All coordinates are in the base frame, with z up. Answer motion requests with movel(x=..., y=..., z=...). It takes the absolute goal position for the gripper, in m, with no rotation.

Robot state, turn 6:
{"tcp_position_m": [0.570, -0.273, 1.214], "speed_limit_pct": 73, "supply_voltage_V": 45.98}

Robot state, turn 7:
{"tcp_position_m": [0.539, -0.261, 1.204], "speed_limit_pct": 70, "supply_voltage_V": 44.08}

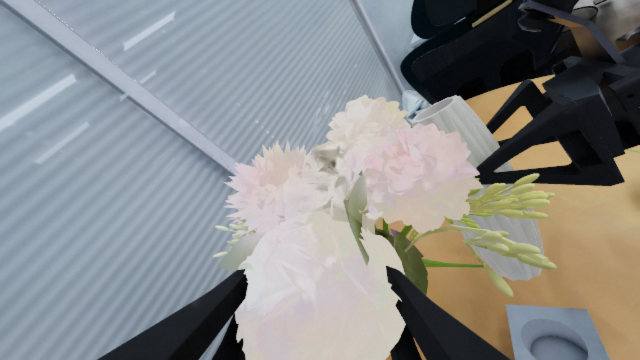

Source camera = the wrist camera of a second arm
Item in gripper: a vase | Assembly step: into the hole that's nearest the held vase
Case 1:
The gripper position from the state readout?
[0.539, -0.261, 1.204]
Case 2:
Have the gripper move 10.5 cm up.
movel(x=0.539, y=-0.261, z=1.309)
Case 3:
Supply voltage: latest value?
44.08 V
